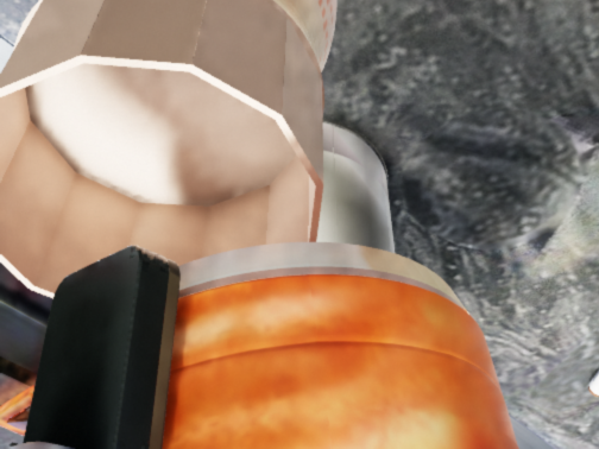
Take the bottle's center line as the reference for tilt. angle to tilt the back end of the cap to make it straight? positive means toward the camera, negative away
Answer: +8°

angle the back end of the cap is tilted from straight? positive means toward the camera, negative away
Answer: -8°

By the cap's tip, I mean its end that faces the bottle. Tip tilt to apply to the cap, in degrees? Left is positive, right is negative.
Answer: -8°

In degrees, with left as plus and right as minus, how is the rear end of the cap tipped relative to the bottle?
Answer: -8°

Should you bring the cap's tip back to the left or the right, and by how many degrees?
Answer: The right, 8°

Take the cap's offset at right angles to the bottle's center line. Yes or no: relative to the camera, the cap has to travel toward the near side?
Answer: Yes

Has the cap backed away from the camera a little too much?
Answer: Yes

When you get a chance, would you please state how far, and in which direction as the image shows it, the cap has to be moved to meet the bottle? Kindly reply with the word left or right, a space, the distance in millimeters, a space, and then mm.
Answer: left 27 mm
